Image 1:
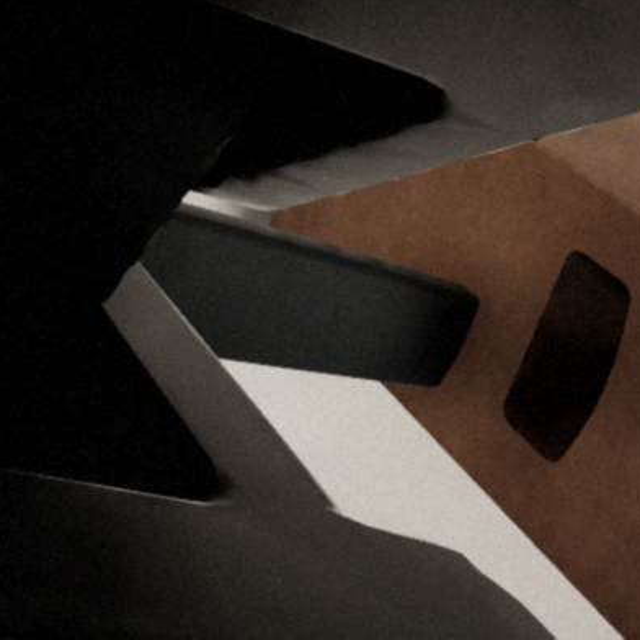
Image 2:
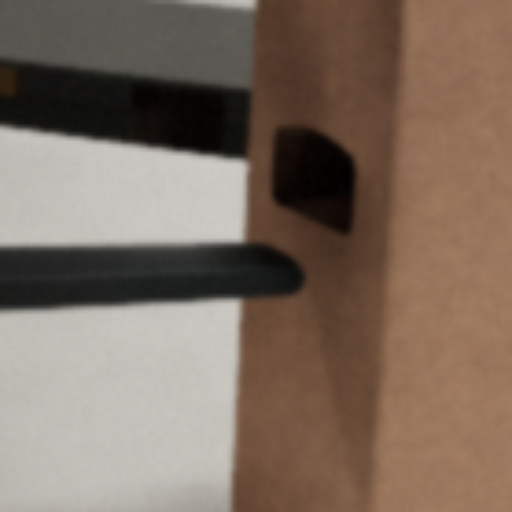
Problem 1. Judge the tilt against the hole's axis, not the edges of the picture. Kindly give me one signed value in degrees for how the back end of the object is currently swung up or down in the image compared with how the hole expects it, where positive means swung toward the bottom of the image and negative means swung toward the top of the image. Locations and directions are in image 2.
-4°
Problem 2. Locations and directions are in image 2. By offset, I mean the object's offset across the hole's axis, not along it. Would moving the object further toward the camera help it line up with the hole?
No
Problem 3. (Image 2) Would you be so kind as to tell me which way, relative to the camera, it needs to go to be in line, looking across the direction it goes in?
Away from the camera
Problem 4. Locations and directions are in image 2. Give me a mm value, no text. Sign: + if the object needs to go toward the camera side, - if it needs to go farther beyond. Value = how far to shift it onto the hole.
-1.1
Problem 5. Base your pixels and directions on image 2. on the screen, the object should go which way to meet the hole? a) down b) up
b
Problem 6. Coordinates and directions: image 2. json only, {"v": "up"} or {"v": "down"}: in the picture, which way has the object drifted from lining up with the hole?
{"v": "down"}
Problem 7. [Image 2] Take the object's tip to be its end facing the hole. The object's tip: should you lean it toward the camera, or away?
away
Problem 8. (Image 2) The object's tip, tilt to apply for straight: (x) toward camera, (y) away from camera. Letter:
y
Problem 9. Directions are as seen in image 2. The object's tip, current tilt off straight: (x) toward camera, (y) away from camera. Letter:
x
